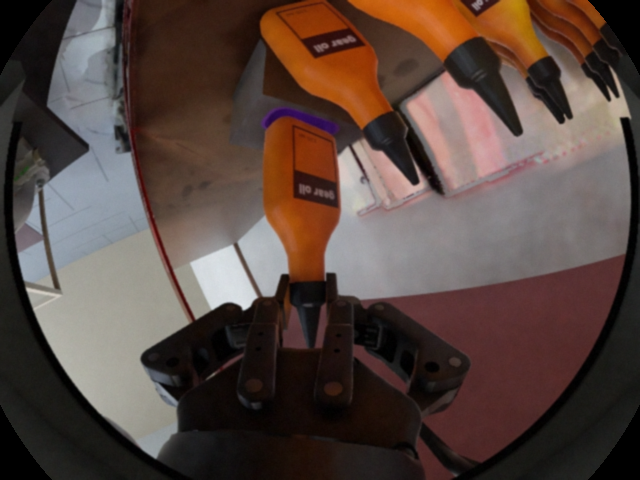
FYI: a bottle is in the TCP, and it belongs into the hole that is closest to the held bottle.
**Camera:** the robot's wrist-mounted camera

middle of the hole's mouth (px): (301, 126)
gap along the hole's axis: 7 mm
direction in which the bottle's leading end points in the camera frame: [-0.06, -0.98, 0.21]
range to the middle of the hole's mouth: 20.8 cm
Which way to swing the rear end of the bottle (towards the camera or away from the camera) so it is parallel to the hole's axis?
away
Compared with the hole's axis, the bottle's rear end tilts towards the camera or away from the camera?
towards
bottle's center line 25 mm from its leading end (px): (302, 159)
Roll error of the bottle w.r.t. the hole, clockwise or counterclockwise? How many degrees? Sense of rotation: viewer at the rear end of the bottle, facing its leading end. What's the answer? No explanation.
4° clockwise
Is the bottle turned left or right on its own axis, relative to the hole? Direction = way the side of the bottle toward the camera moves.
right
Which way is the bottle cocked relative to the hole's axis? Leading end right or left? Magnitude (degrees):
0°
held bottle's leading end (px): (301, 133)
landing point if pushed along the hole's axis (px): (300, 126)
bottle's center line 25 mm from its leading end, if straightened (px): (302, 160)
